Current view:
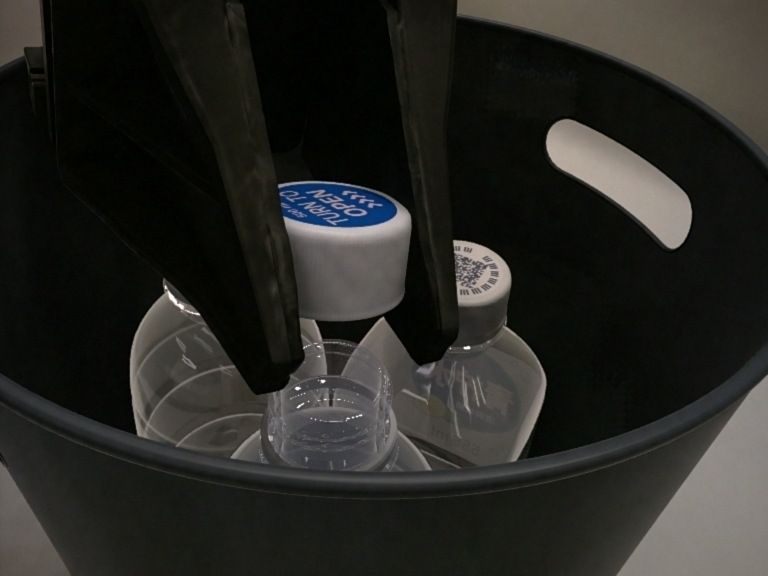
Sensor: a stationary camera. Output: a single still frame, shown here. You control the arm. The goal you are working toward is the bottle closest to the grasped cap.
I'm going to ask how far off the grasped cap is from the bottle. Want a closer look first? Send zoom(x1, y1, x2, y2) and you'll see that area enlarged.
zoom(180, 140, 540, 500)
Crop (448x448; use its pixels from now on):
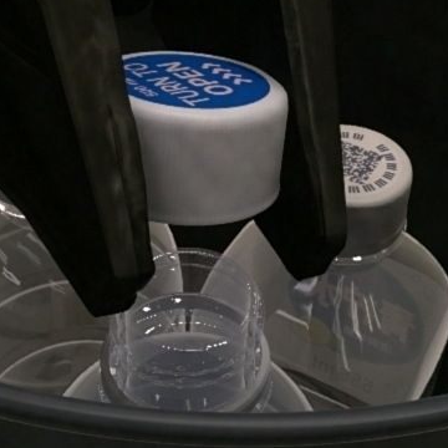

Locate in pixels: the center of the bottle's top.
(187, 295)

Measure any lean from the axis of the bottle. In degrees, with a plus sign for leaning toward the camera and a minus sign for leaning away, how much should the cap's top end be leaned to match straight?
+14°

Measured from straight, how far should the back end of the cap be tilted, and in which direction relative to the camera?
14°, toward the camera

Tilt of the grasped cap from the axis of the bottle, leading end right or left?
left

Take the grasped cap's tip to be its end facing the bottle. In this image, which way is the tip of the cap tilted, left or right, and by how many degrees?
Left, 3 degrees

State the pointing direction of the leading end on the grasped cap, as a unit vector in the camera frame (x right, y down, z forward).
[-0.11, 0.90, 0.43]

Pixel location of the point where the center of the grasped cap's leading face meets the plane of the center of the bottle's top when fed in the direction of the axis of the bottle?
(179, 287)

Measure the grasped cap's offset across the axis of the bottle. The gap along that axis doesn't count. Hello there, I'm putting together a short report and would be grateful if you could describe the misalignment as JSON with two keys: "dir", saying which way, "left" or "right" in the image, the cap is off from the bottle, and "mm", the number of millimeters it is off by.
{"dir": "left", "mm": 1.5}

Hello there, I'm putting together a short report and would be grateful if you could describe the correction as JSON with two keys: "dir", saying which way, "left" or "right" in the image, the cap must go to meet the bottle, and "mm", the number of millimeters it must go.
{"dir": "right", "mm": 1.5}

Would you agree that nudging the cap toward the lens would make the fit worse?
No

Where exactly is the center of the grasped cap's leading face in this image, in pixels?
(181, 178)

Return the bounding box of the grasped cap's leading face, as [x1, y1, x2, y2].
[80, 139, 279, 226]

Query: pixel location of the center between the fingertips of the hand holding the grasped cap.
(246, 235)

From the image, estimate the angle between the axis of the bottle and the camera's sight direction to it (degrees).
44 degrees

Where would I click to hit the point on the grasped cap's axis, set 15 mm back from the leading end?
(188, 88)
